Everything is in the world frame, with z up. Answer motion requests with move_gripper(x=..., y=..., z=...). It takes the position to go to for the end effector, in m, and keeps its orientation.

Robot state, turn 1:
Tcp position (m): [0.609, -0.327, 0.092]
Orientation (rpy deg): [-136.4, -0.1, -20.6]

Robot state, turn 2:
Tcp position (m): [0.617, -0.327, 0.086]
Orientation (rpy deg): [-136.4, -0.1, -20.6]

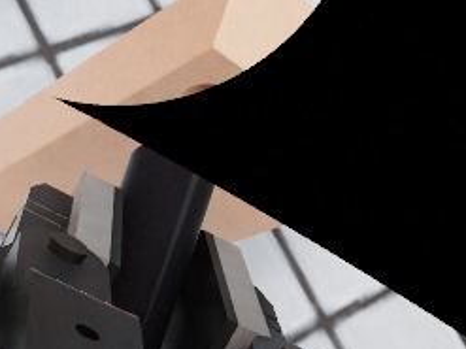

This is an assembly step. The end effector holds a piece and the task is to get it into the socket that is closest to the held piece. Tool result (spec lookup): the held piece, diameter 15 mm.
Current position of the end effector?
[0.617, -0.327, 0.086]

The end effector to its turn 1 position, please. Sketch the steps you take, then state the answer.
Now at [0.617, -0.327, 0.086]
Move by [-0.008, 0.000, 0.006]
x: 0.617 - 0.008 = 0.609
y: -0.327 + 0.000 = -0.327
z: 0.086 + 0.006 = 0.092
Answer: move_gripper(x=0.609, y=-0.327, z=0.092)
